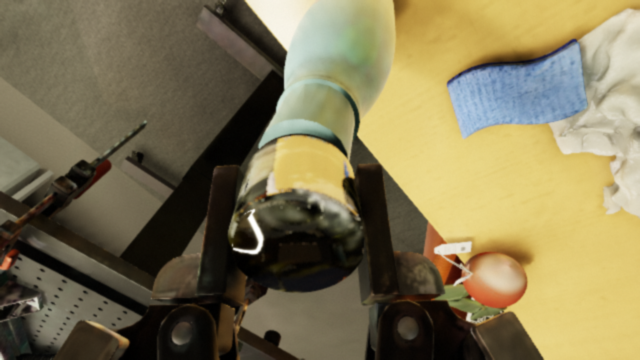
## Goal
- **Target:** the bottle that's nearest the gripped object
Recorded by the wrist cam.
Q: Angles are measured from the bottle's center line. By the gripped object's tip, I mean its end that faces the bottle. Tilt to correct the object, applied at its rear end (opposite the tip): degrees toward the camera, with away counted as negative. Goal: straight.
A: -7°
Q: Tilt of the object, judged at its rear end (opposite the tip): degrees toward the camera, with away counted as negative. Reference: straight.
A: 7°
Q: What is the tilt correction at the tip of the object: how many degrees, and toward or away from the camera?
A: 7° toward the camera
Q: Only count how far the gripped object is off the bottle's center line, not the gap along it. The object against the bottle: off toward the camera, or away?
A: away
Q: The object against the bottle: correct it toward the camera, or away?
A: toward the camera
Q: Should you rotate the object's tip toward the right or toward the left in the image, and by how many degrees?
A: Toward the right, 11°
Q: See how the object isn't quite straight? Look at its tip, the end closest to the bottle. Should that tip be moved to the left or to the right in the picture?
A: Right
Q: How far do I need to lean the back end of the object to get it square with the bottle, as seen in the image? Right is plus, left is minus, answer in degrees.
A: -11°
